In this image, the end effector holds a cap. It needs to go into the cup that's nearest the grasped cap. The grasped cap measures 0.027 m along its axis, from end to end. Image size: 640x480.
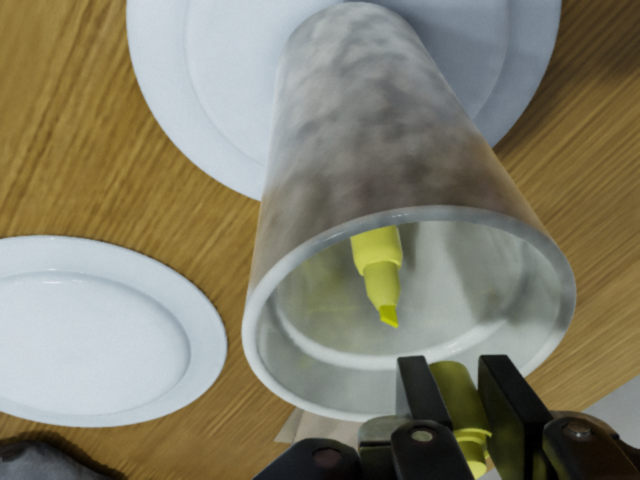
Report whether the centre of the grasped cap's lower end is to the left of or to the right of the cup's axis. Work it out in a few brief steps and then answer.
Leading end at [440, 378], cup at [409, 335]
Gap along the axis ≈ 9.7 mm
Pushed straight in, it lands at [433, 349]
Its miss has a component of 20.2 px right
Scale that way ≈ 3.66 px/mm
Offset = 20.2 / 3.66 = 5.5 mm
So: Right
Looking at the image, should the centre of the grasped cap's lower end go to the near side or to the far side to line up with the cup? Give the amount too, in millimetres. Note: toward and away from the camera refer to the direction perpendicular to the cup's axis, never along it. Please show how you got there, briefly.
Leading end at [440, 378], cup at [409, 335]
Gap along the axis ≈ 9.7 mm
Pushed straight in, it lands at [433, 349]
Its miss has a component of 18.2 px to the far side
Scale that way ≈ 2.21 px/mm
Offset = 18.2 / 2.21 = 8.2 mm
So: 8.2 mm to the near side
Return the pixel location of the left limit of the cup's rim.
[262, 367]
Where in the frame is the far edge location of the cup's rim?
[429, 414]
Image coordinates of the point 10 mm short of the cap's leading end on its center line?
[449, 410]
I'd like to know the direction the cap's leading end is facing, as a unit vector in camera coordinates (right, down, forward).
[-0.09, -0.66, 0.75]
